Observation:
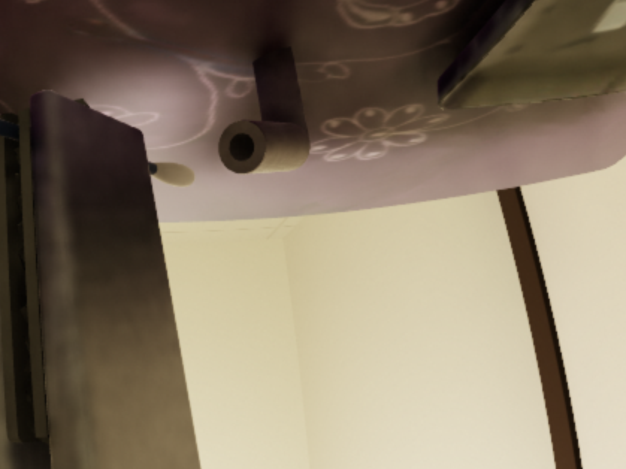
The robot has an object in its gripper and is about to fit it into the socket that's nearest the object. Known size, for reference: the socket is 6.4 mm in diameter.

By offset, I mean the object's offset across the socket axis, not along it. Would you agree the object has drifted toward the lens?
No
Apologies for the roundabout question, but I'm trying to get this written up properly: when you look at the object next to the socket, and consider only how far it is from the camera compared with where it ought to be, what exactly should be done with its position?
Move it closer to the camera
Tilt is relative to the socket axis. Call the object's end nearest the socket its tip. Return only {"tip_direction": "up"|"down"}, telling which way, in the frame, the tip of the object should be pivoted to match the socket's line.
{"tip_direction": "up"}
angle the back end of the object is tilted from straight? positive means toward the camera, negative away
+2°
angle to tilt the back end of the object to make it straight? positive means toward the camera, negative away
-2°
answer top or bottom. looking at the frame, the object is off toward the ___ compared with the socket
bottom
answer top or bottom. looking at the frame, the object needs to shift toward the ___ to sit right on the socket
top
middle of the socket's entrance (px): (241, 147)
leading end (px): (191, 178)
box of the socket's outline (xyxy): [229, 133, 254, 161]
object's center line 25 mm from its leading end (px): (122, 161)
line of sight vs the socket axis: 28°
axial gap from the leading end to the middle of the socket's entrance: 16.6 mm
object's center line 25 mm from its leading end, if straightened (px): (116, 181)
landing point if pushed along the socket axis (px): (230, 176)
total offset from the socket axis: 7.2 mm
